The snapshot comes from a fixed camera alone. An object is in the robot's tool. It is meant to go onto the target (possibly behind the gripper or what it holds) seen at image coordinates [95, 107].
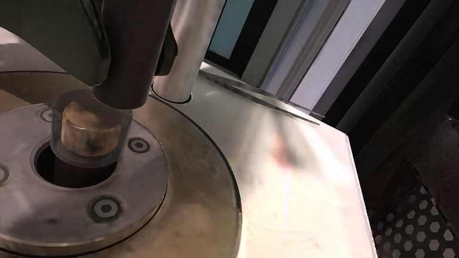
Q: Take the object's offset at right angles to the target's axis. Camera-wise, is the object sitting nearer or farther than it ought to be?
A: farther

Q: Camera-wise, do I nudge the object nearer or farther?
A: nearer

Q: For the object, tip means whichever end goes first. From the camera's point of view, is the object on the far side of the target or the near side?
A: The far side

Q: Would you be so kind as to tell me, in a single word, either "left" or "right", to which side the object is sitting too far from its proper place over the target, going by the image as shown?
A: right

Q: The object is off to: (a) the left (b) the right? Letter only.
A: b
